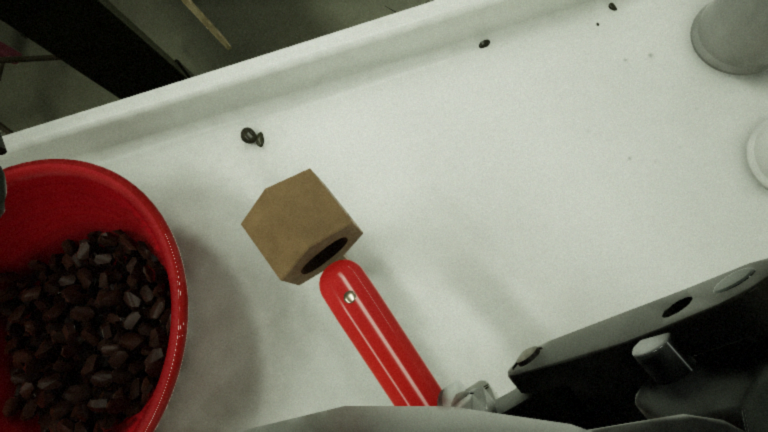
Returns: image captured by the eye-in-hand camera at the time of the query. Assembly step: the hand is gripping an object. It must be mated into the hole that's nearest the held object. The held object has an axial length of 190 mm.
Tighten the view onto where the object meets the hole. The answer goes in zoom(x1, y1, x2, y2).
zoom(250, 190, 450, 390)
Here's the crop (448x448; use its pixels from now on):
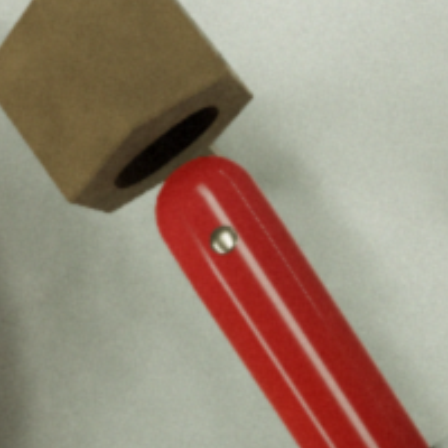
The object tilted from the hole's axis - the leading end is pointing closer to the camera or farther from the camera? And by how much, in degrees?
10° farther
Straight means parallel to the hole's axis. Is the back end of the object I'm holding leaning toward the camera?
Yes.
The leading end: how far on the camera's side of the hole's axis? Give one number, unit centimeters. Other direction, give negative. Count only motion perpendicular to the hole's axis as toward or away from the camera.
-0.17
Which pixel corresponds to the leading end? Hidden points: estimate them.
x=182, y=168
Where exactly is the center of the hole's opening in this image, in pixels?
x=167, y=147
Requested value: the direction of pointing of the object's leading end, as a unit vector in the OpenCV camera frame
[-0.55, -0.71, 0.44]
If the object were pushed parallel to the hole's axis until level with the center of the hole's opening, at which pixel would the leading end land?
x=168, y=150
